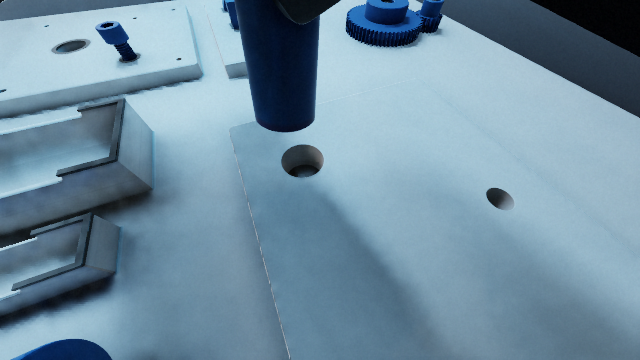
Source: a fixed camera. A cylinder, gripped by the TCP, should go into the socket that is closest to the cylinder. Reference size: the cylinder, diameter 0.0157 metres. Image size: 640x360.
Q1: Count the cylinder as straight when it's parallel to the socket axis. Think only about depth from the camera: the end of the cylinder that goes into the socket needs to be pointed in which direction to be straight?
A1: Away from the camera
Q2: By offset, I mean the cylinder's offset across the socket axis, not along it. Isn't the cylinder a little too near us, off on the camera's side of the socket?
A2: Yes
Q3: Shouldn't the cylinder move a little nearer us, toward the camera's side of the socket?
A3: No
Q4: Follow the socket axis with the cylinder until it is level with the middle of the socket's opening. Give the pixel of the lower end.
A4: (294, 175)
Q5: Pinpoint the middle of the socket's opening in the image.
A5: (302, 159)
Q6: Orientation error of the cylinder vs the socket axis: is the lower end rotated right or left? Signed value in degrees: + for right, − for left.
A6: -4
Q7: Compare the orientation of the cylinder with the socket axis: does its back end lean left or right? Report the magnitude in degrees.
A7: 4° right
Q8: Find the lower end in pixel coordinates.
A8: (285, 116)
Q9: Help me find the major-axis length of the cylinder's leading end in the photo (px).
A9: 59
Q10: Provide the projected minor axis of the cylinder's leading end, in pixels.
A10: 31
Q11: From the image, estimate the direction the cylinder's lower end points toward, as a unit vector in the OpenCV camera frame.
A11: [-0.06, 0.69, 0.72]
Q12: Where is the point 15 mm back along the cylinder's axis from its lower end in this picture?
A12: (281, 54)
